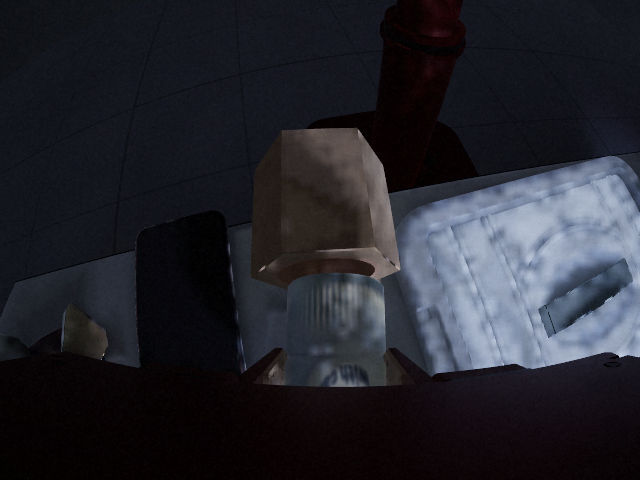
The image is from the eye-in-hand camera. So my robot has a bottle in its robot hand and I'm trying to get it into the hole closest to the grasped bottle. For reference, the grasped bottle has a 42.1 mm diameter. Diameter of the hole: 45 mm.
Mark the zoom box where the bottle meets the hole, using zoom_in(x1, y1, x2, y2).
zoom_in(200, 200, 410, 410)
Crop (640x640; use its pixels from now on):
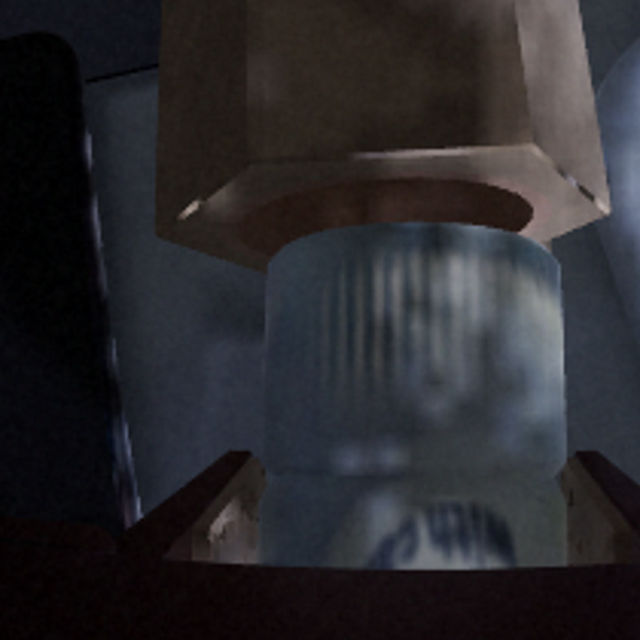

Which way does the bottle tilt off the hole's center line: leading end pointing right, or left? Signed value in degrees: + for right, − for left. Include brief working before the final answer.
Leading end at (413, 260)
30 mm back along its center line: (412, 467)
If it were straight, that would be at (428, 466)
The difference has a component of 15.3 px left
At about 7.22 px/mm, that's 15.3 / 7.22 = 2.1 mm
Its back end leans asin(2.1 / 30) = 4° that way, so its leading end points right
Answer: +4

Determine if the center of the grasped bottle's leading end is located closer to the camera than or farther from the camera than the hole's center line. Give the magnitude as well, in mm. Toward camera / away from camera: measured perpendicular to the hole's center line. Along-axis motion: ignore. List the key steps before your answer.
Leading end at (413, 260), hole at (385, 228)
Gap along the axis ≈ 6.5 mm
Pushed straight in, it lands at (410, 217)
Its miss has a component of 8.9 px closer to the camera
Scale that way ≈ 1.93 px/mm
Offset = 8.9 / 1.93 = 4.6 mm
Answer: closer, 4.6 mm
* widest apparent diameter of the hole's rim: 297 px
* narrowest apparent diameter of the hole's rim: 86 px
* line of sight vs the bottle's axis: 75 degrees
